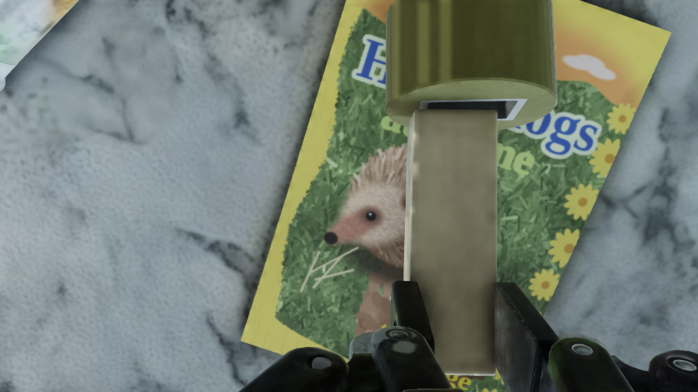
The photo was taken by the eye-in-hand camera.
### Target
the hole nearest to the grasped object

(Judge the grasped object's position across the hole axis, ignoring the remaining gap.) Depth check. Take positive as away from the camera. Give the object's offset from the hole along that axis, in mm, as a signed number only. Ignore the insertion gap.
-2.1
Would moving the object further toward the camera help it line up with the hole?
No
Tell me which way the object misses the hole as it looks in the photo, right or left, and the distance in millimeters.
Left, 5.6 millimeters
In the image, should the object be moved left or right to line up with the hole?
Right
